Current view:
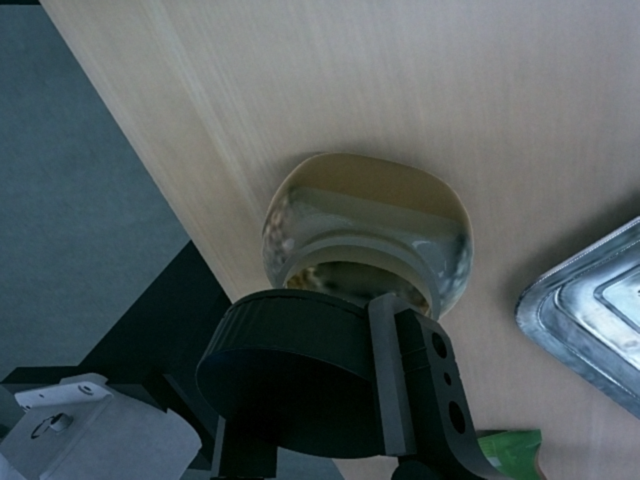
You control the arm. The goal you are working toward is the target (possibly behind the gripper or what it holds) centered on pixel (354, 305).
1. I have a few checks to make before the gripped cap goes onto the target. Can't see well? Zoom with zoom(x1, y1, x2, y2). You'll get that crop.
zoom(190, 140, 530, 480)
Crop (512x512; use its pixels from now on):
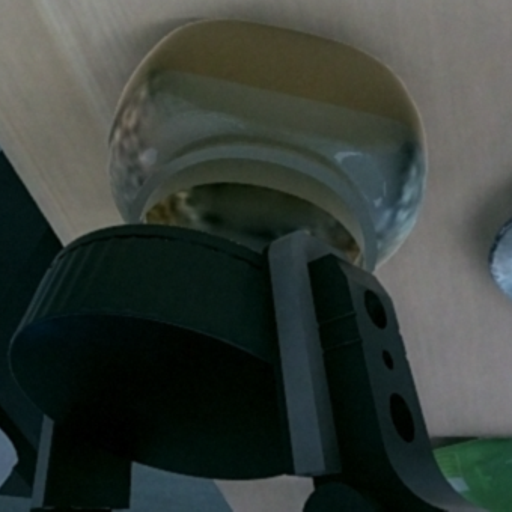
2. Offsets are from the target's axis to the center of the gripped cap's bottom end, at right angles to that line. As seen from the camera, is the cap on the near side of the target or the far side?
far
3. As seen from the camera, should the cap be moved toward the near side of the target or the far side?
near
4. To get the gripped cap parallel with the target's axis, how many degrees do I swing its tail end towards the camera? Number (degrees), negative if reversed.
4.7
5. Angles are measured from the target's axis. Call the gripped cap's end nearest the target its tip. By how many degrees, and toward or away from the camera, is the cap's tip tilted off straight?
4.7 degrees, toward the camera.
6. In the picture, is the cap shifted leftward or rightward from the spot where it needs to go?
It's shifted leftward.
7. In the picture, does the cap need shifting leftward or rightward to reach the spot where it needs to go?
It needs shifting rightward.
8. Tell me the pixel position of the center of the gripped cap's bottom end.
[183, 322]
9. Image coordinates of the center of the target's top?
[247, 248]
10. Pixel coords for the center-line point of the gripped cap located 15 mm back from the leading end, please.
[166, 387]
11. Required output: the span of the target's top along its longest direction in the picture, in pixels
252 px
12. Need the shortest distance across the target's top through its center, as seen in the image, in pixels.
181 px
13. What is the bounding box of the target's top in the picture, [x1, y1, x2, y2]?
[128, 144, 378, 328]
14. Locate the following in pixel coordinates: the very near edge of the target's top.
[271, 147]
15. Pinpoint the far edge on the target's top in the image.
[229, 324]
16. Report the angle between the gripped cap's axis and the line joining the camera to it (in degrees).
58.8°
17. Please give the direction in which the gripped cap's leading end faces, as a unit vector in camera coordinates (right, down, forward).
[0.21, -0.62, 0.76]
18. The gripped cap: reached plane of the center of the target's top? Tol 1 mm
no
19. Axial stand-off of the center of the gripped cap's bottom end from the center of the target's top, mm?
22 mm
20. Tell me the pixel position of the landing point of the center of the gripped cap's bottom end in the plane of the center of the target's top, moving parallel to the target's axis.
[201, 251]
